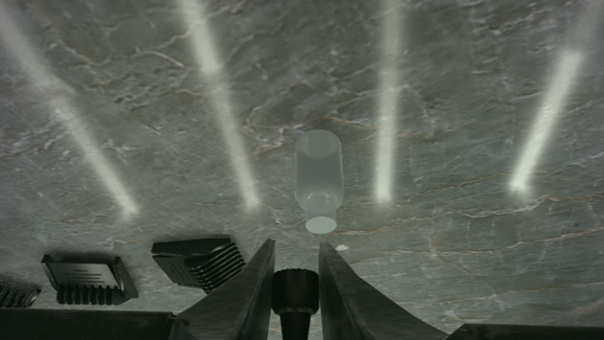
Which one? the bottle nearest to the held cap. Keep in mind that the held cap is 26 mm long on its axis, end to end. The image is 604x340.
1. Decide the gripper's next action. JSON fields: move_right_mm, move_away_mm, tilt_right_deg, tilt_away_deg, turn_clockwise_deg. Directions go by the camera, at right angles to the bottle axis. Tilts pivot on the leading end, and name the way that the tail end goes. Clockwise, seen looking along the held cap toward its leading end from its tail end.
{"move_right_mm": 9.2, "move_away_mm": 5.7, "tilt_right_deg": 0, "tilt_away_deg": -11, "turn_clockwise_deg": 0}
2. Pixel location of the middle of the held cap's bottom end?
(295, 275)
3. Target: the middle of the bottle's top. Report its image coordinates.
(321, 225)
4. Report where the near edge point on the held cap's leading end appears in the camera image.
(294, 268)
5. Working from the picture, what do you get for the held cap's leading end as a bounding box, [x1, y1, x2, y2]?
[272, 268, 318, 281]
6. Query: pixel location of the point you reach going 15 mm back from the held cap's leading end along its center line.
(295, 322)
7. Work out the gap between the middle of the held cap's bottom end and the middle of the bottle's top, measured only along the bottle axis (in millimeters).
23 mm
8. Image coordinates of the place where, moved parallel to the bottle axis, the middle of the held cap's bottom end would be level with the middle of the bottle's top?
(296, 217)
